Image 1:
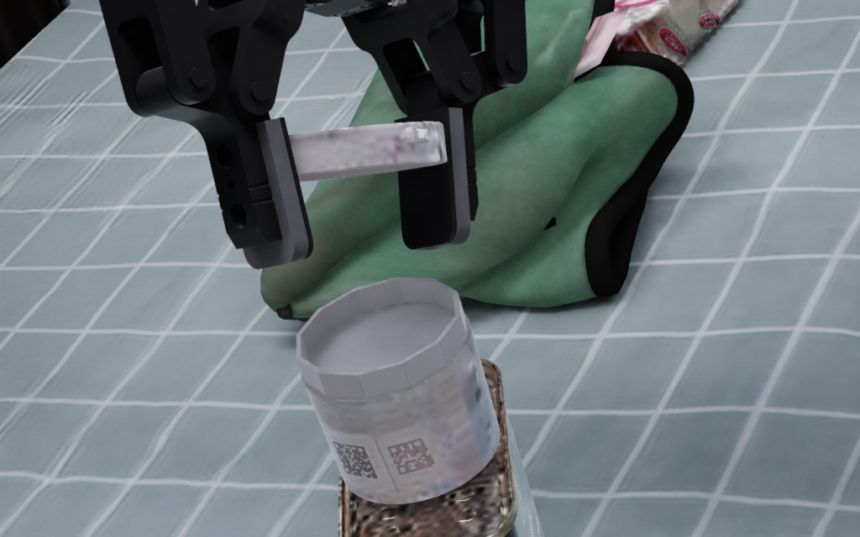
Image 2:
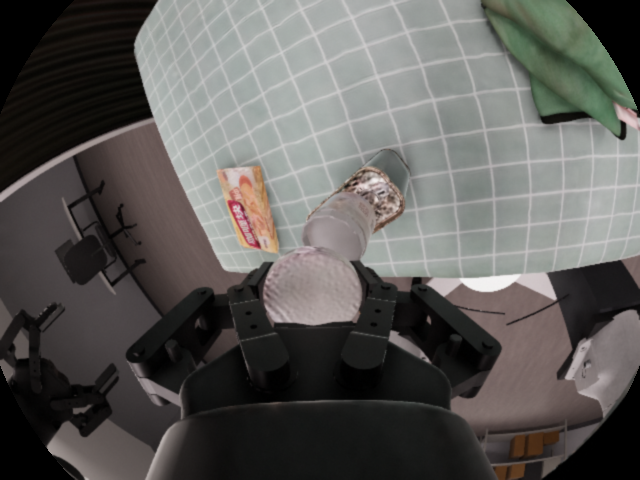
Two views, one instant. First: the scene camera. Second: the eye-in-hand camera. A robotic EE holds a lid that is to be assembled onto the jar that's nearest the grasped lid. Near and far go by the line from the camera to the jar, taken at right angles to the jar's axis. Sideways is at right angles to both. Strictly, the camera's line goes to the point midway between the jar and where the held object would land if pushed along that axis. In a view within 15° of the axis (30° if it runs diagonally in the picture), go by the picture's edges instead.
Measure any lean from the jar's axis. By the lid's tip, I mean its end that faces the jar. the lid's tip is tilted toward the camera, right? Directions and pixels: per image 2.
no
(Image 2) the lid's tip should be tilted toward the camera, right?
yes
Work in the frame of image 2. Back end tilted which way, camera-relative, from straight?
Toward the camera.
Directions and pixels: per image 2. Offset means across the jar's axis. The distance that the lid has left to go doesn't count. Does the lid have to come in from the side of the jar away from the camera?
No
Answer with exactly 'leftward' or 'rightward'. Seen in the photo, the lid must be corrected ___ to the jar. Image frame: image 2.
leftward
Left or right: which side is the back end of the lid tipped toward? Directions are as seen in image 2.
Right
